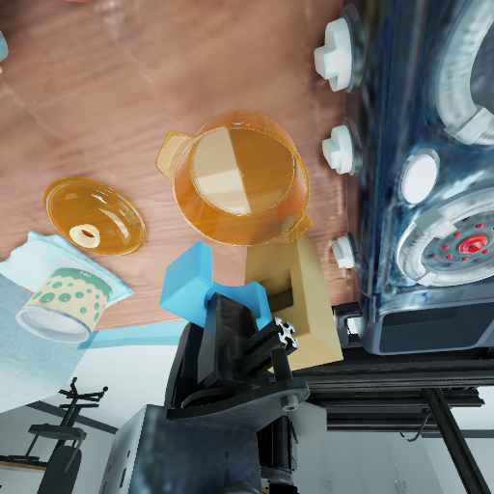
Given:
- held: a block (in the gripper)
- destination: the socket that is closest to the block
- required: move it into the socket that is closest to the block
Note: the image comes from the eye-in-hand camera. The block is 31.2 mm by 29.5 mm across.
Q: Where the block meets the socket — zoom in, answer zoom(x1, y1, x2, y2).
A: zoom(130, 210, 340, 420)
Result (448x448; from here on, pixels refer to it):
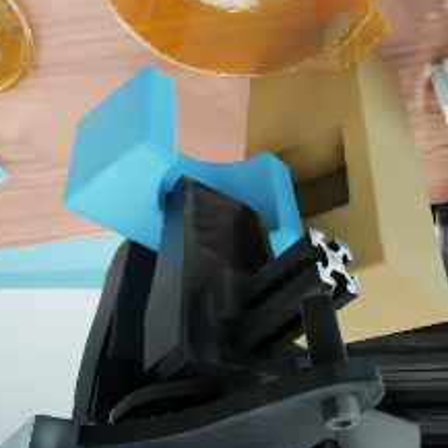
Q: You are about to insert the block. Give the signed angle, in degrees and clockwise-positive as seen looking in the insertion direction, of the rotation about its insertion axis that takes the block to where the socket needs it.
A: +10.4°
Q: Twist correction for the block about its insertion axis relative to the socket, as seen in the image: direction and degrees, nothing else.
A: clockwise 10.4°
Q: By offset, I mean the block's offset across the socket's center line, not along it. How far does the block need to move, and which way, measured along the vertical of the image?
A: 20 mm toward the top
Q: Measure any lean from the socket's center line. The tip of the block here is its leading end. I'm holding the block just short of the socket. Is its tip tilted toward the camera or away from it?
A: Away from the camera.
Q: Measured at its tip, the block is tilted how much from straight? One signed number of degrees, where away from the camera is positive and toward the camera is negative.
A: +2.6°
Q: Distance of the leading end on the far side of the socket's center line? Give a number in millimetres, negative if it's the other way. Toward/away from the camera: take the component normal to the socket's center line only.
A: 0
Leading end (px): (261, 225)
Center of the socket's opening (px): (303, 178)
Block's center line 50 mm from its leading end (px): (146, 155)
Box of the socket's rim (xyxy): [262, 123, 350, 235]
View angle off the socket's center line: 47.9°
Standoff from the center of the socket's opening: 2 mm
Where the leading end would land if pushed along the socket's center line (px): (266, 228)
